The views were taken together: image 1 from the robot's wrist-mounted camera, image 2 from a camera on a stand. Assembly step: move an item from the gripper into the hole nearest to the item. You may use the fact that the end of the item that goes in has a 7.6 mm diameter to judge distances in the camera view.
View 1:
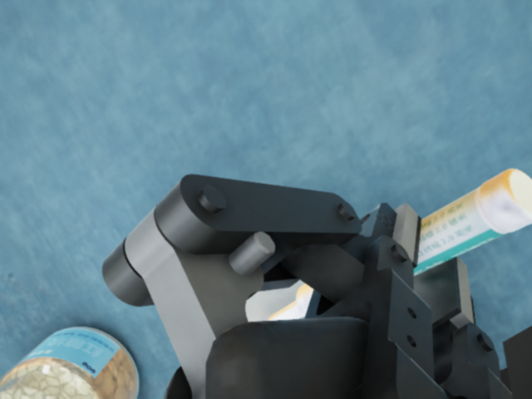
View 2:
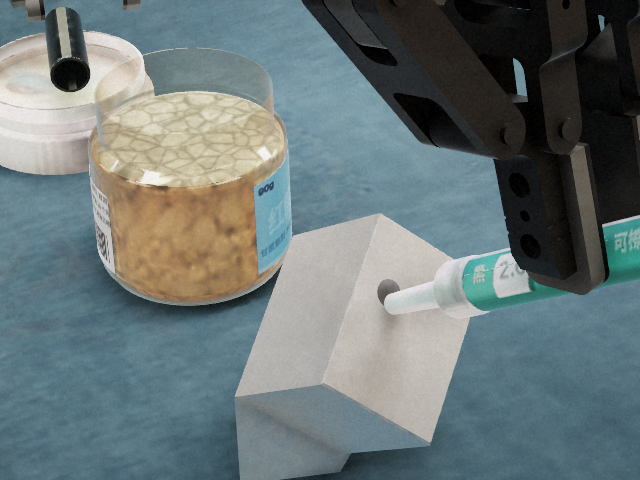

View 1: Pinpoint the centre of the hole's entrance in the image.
(267, 325)
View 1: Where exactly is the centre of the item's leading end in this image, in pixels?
(273, 322)
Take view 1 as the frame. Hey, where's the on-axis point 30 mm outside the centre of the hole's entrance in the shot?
(305, 304)
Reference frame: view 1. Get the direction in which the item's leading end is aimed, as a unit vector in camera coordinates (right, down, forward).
[-0.51, 0.43, 0.74]
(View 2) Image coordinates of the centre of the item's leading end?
(392, 304)
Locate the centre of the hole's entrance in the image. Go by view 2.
(389, 293)
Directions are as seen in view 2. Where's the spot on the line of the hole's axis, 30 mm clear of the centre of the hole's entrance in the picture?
(455, 280)
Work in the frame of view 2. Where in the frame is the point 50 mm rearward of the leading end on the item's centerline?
(502, 279)
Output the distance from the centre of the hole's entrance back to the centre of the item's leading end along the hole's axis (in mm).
1 mm
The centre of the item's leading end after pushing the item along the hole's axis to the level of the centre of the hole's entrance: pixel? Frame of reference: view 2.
(390, 304)
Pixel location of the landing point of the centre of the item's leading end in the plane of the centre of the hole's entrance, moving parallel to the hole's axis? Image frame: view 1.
(272, 322)
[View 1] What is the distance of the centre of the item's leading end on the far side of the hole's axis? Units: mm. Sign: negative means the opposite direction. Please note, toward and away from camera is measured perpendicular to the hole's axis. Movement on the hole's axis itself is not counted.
3
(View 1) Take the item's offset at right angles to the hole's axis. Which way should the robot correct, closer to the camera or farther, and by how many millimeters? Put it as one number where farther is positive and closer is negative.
-3 mm
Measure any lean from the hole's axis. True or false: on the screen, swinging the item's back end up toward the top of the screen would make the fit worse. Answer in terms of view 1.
False
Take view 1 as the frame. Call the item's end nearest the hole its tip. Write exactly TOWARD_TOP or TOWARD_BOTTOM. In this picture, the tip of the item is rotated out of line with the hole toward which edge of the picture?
TOWARD_TOP
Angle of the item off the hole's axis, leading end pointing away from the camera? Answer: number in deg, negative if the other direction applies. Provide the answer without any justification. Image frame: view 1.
1
